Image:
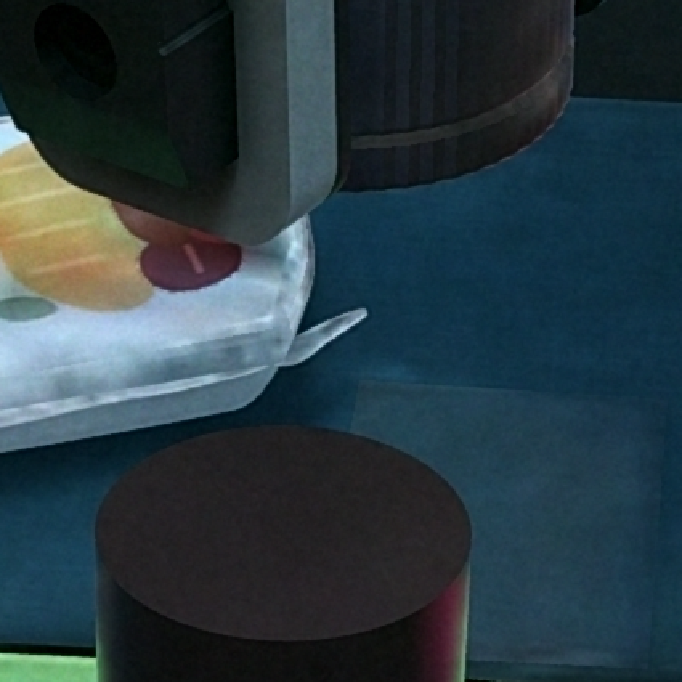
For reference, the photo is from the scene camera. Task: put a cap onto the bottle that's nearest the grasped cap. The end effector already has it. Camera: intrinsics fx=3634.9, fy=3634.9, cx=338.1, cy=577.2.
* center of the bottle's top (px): (283, 527)
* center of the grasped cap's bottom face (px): (335, 82)
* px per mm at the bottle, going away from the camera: 7.7
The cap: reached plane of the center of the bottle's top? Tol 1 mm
no
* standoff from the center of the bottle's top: 34.1 mm
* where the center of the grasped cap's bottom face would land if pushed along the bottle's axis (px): (331, 488)
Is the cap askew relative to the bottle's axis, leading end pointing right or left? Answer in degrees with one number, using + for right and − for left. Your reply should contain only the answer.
0
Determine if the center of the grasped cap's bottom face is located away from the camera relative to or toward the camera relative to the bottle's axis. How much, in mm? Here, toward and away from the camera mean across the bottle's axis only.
5.2 mm away
